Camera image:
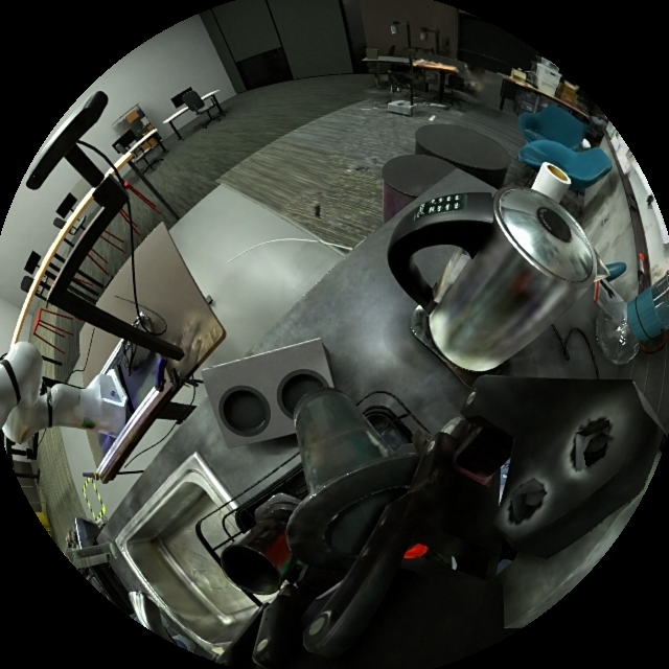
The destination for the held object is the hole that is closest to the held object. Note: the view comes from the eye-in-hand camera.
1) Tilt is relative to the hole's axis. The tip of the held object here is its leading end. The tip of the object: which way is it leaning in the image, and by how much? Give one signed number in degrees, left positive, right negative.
3°
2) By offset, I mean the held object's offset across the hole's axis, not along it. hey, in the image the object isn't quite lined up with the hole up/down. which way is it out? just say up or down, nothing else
up
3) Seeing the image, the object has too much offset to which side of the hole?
The right
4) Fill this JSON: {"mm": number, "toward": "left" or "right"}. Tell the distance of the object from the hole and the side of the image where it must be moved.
{"mm": 13.4, "toward": "left"}
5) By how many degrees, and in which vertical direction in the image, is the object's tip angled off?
7° up
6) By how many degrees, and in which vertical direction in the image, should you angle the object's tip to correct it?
7° down
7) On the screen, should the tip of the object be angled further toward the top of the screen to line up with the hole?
No
